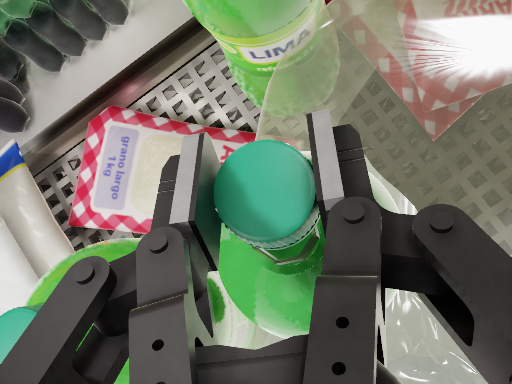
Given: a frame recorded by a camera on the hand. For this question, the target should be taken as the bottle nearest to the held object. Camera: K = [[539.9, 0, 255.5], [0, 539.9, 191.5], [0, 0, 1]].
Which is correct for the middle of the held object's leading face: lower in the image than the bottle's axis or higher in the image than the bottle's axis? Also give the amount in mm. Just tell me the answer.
6 mm higher
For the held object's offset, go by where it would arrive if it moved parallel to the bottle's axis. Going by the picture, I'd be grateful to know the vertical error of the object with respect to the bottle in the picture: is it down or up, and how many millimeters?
Up, 6 mm
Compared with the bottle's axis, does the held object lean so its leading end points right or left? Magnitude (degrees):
0.3° left
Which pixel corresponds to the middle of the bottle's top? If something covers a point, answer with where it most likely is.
(281, 228)
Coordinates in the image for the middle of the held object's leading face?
(273, 199)
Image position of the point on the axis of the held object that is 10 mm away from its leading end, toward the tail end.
(267, 193)
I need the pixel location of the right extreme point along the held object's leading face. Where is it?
(323, 198)
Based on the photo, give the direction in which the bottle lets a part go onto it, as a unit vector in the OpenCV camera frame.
[0.21, 0.16, 0.96]
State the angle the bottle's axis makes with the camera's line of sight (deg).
10.9
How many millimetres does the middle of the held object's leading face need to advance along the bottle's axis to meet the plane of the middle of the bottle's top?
Unclear when looking along the axis: about 18 to 39 mm. A side view would settle it.
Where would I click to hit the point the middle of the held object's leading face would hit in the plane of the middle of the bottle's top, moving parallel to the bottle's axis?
(288, 212)
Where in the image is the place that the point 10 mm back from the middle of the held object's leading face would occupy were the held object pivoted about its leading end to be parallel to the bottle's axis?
(267, 194)
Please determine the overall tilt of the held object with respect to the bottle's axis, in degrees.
1.9
